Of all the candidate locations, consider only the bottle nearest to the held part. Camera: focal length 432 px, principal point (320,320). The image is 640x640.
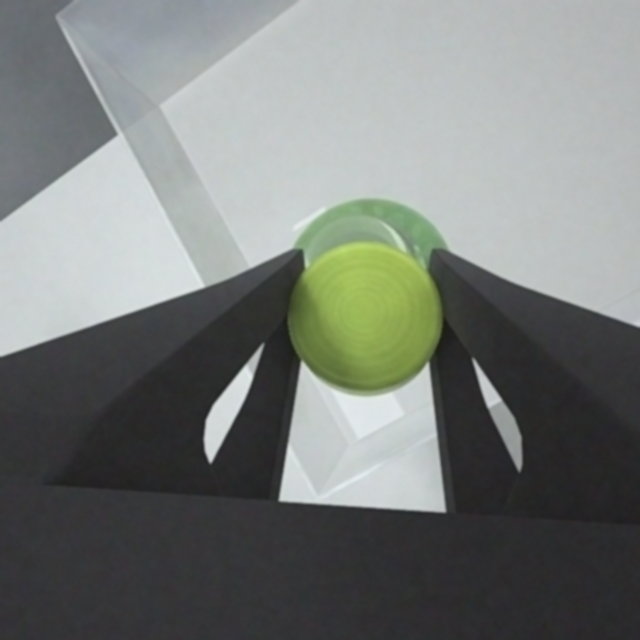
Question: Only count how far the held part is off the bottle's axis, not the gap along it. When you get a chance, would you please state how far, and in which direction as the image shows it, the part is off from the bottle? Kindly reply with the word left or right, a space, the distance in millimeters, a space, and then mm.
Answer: right 5.7 mm
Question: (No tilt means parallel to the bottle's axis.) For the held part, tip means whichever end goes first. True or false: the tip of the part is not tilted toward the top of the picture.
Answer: True
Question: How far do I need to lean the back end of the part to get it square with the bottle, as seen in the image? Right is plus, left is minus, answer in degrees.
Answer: -5°
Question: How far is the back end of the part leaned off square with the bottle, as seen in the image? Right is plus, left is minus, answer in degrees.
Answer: 5°
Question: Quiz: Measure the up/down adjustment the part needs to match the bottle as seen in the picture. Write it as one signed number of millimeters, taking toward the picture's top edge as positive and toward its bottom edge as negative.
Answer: +16.6 mm
